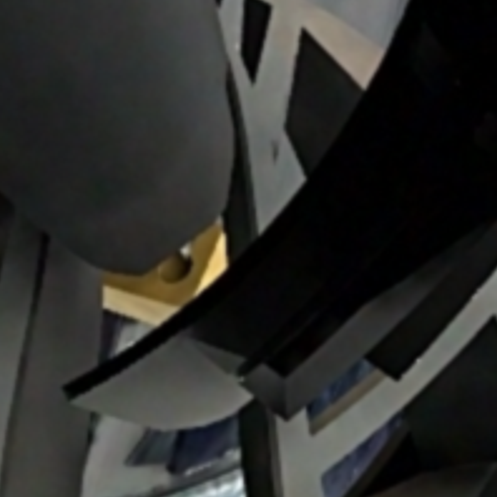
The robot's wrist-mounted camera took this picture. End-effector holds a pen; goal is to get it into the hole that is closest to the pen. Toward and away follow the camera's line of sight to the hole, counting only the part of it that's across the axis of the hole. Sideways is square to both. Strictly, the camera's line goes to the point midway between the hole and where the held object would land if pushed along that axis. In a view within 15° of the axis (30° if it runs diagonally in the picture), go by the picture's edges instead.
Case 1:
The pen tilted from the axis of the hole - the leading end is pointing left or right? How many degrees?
Hard to tell from this view: probably between 32 degrees left and 1 degree right. A closer look or another angle would help.
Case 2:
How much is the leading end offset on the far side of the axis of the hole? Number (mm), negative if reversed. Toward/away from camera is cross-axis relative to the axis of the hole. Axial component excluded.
-2.8
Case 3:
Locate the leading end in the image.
(185, 257)
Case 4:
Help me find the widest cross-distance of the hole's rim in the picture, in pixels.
37 px
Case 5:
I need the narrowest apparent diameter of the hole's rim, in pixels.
28 px
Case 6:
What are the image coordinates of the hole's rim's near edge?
(186, 276)
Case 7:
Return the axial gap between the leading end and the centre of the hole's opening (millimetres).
3.1 mm
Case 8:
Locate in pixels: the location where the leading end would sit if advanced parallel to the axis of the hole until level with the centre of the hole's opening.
(192, 263)
